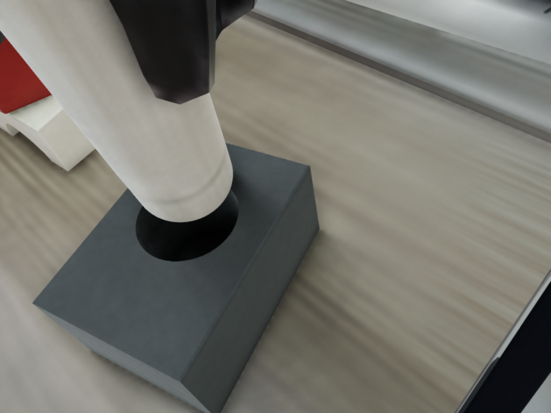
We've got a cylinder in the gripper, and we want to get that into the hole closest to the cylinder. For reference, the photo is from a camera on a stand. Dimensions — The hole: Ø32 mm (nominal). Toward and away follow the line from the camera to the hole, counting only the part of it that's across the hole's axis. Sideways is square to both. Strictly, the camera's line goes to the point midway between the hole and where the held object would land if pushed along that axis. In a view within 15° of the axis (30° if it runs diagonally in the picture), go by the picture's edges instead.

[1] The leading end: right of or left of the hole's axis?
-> Right

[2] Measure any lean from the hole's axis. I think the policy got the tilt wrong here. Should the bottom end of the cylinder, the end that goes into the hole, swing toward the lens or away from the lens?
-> toward

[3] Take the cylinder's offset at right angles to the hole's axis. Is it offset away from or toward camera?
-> Away
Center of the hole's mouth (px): [186, 216]
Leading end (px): [184, 177]
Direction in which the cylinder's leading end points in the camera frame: [0.04, 0.37, 0.93]
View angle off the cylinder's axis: 29°
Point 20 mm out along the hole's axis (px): [164, 172]
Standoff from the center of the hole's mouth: 7.9 mm
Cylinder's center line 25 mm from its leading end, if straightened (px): [154, 114]
